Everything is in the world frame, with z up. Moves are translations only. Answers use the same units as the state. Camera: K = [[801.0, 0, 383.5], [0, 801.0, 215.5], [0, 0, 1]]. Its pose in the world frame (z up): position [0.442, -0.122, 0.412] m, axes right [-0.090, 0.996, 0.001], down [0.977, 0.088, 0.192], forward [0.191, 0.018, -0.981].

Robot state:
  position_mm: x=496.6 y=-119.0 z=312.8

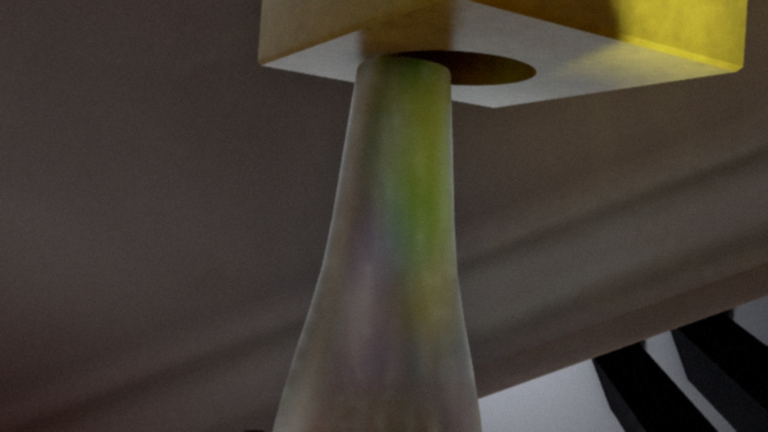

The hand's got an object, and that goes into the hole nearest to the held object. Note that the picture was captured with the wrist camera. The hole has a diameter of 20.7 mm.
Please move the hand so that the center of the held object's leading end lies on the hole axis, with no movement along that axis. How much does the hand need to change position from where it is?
x=0.0 y=6.3 z=-0.3
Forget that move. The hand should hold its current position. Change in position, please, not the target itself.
x=0.0 y=0.0 z=0.0
